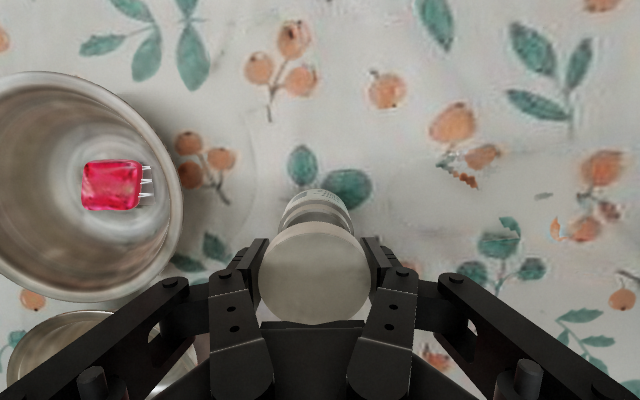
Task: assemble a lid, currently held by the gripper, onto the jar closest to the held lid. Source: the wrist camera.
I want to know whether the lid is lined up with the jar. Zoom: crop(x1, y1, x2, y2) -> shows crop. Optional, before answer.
crop(200, 150, 390, 340)
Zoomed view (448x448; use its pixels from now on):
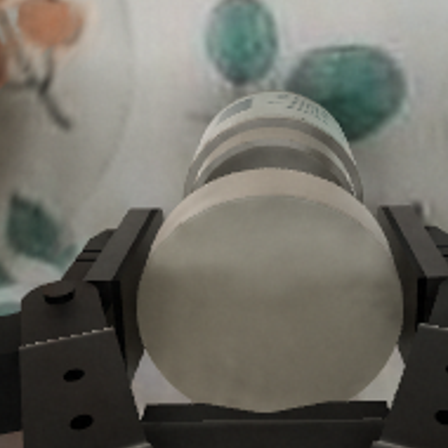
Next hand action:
Tilt the lid's rear end 5° to the near side, pivoting on its leading end. Move the lid 2 mm to the near side. Then slide it straight on.
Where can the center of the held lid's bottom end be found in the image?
(270, 281)
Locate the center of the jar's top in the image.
(272, 221)
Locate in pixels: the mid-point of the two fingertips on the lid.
(271, 252)
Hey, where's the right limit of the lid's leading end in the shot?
(393, 284)
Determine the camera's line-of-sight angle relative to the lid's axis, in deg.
32°
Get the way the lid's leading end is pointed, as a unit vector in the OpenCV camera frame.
[-0.01, -0.31, 0.95]
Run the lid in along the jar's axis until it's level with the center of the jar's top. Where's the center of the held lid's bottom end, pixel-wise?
(272, 228)
